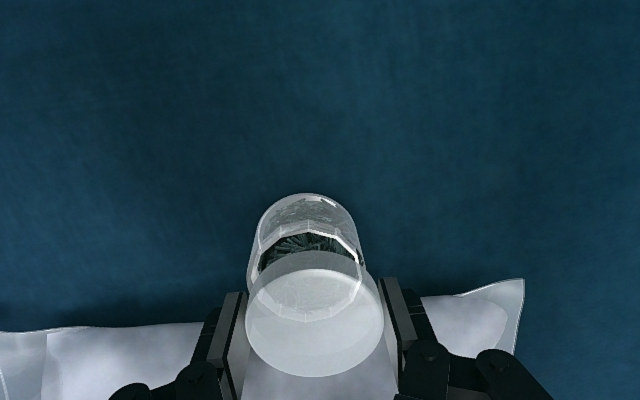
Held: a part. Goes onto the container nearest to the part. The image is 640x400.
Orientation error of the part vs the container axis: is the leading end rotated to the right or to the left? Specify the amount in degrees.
0°

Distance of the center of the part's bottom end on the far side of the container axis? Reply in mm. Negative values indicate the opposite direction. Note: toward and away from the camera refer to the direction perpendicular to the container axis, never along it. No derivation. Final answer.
6.7

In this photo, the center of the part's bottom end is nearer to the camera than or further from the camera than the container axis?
further
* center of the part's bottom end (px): (314, 306)
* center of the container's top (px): (306, 278)
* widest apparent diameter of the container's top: 109 px
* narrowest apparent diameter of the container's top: 90 px
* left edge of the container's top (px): (251, 279)
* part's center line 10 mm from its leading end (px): (314, 323)
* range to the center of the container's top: 17.7 cm
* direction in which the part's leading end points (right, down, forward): [-0.03, -0.42, 0.91]
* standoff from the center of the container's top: 10.7 mm
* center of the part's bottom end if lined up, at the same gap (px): (307, 293)
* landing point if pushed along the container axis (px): (313, 290)
